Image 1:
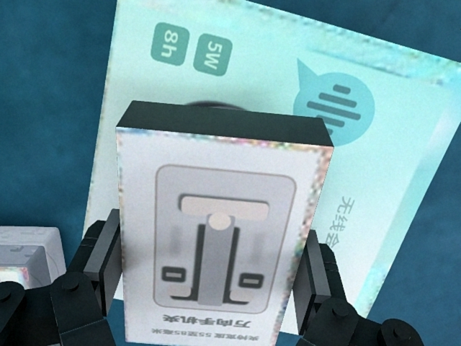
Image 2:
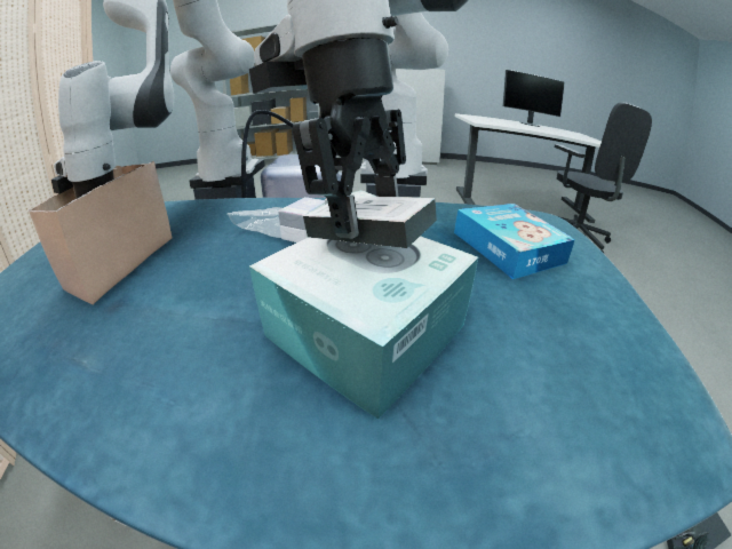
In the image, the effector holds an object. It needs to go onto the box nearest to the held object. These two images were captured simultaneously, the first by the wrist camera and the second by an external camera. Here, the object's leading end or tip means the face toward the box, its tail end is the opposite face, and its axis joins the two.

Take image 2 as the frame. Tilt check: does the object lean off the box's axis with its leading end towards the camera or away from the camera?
Towards

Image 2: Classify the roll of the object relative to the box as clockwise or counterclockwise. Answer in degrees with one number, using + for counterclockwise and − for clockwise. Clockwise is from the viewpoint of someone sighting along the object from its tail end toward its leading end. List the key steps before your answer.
Across its leading end, its midline runs from [327, 225] to [424, 233]
Matched to the box, that would run from [331, 223] to [420, 236]
So it's rolled about 8° counterclockwise
=> 8

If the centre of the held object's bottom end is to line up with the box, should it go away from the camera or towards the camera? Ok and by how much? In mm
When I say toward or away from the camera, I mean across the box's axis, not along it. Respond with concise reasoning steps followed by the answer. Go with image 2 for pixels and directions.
Image 2: leading end at [371, 229], box at [366, 260]
Image 1: leading end at [214, 224], box at [257, 191]
Let g be the gap along the axis, d the offset away from image 2's camera, and s the offset to the right in image 2
s ≈ 3.9 mm
In image 2 it looks 30.9 mm out along the axis: 0.86 g + 0.51 d = 30.9
In image 1 it looks -21.0 mm across the axis (right is positive): -0.97 d - 0.26 s = -21.0
Solving: g = 23.7 mm, d = 20.6 mm
=> Towards, 20.6 mm

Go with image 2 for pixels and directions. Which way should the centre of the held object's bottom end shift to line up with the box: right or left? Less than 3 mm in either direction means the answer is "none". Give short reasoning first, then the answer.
Leading end at [371, 229], box at [366, 260]
Gap along the axis ≈ 23.7 mm
Pushed straight on, it lands at [371, 250]
Its miss has a component of 4.0 px right
Scale that way ≈ 1.02 px/mm
Offset = 4.0 / 1.02 = 3.9 mm
=> Left
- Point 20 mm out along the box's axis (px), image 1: [260, 210]
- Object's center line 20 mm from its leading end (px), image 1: [211, 256]
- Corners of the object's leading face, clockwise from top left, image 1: [131, 96], [322, 118], [273, 315], [136, 302]
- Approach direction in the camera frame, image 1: [0.00, -0.37, 0.93]
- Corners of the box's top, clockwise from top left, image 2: [247, 266], [357, 214], [479, 256], [384, 347]
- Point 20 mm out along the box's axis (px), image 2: [367, 242]
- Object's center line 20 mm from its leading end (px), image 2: [368, 209]
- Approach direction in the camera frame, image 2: [0.00, 0.84, 0.54]
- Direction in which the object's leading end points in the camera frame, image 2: [0.14, 0.88, 0.45]
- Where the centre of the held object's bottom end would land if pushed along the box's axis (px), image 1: [216, 201]
